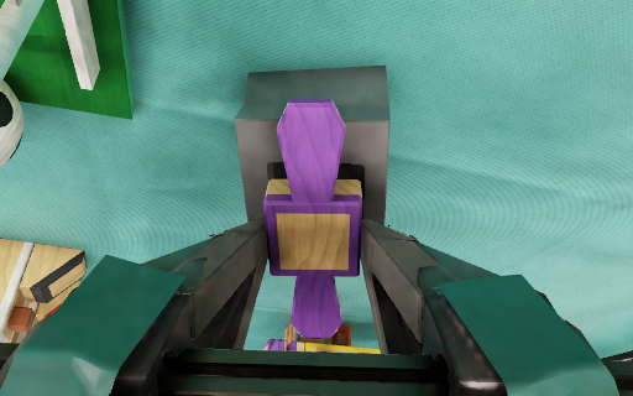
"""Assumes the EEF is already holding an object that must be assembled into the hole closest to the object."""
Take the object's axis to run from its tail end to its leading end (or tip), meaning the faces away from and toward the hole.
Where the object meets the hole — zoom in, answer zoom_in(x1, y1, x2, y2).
zoom_in(250, 130, 420, 300)
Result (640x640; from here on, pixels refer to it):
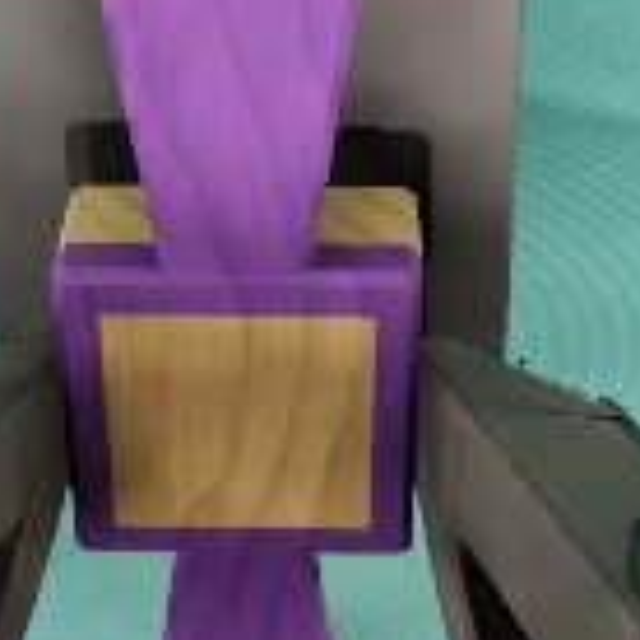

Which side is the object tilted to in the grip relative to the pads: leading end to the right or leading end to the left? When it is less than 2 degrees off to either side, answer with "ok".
ok

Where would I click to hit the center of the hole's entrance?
[250, 284]

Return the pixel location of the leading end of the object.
[246, 323]

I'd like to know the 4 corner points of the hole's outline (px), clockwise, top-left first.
[62, 120], [431, 129], [424, 435], [91, 420]

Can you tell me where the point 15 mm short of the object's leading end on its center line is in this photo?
[239, 420]

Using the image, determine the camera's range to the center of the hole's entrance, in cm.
17.1 cm

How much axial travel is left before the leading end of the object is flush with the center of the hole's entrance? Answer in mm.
6.9 mm

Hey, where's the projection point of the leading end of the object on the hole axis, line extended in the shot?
[242, 322]

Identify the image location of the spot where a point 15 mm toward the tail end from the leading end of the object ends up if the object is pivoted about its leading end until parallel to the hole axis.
[226, 416]

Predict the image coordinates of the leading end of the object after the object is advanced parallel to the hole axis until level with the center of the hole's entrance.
[255, 284]
